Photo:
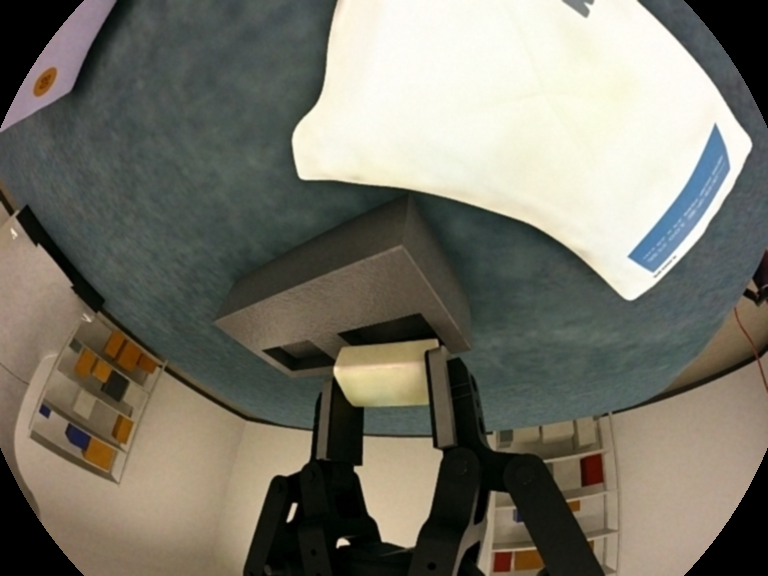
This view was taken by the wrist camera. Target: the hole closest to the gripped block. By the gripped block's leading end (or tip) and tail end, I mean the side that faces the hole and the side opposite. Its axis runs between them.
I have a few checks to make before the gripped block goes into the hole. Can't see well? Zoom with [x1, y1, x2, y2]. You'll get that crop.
[290, 270, 500, 480]
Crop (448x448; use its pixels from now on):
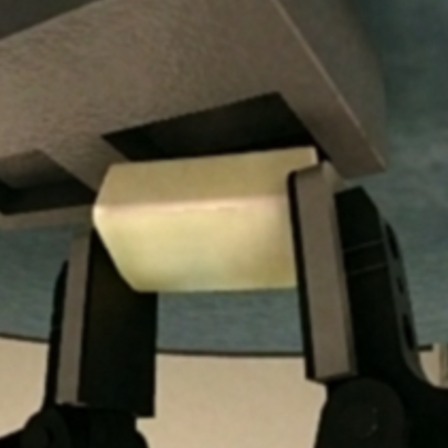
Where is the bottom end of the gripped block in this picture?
(222, 196)
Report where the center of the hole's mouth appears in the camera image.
(215, 149)
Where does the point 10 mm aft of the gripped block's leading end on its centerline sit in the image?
(216, 231)
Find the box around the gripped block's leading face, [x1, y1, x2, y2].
[112, 141, 328, 239]
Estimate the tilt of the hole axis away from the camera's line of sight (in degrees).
59
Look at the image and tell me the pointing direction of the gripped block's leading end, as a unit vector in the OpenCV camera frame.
[0.15, -0.50, 0.85]
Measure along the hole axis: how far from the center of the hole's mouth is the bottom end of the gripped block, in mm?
11 mm
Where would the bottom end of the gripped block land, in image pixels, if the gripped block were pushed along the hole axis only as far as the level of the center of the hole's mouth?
(228, 149)
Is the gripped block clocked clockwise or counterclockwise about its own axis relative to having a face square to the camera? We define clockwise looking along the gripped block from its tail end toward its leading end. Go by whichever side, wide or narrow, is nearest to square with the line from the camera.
Counterclockwise
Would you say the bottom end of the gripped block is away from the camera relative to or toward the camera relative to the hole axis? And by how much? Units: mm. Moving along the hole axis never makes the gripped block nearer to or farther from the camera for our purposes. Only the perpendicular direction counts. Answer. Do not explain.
1 mm toward
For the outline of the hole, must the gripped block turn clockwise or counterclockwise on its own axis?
Counterclockwise
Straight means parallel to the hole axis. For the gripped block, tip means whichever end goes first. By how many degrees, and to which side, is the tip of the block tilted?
2° to the right
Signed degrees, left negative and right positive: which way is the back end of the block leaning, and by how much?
-2°
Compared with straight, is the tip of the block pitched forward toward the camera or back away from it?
The tip is pitched back away from the camera.
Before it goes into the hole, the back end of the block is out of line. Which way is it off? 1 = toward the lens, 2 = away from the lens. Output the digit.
1
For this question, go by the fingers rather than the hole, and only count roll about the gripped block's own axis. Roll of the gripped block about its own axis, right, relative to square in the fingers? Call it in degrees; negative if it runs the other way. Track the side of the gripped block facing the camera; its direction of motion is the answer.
15
